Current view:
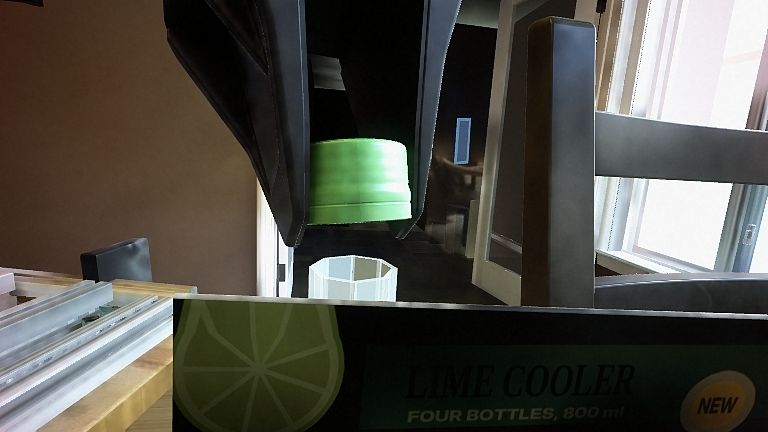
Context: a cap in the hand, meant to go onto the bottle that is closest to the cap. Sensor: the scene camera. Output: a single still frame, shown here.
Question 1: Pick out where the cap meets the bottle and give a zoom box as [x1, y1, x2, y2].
[240, 120, 460, 340]
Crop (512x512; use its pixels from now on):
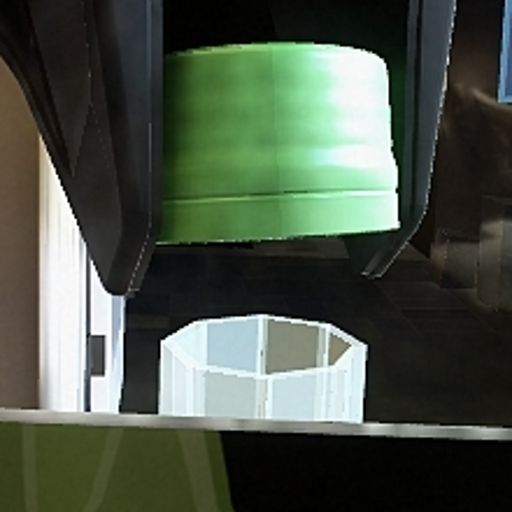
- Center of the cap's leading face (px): (268, 235)
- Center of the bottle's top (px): (265, 343)
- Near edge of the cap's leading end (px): (265, 239)
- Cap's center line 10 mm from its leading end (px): (263, 133)
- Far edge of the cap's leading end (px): (270, 231)
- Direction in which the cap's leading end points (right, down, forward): [0.05, 1.00, 0.02]
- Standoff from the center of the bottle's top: 0.0112 m
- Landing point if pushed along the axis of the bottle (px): (263, 344)
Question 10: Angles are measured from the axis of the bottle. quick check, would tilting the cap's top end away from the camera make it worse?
yes
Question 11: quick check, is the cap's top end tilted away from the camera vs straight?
yes
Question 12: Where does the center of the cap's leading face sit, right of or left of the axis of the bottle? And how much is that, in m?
0.0001 m left
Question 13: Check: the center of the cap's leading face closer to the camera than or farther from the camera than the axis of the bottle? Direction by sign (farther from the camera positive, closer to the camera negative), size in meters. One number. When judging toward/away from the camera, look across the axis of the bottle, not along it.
-0.0002
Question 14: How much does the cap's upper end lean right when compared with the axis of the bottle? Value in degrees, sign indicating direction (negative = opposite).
-5
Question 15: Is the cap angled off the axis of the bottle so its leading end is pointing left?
No
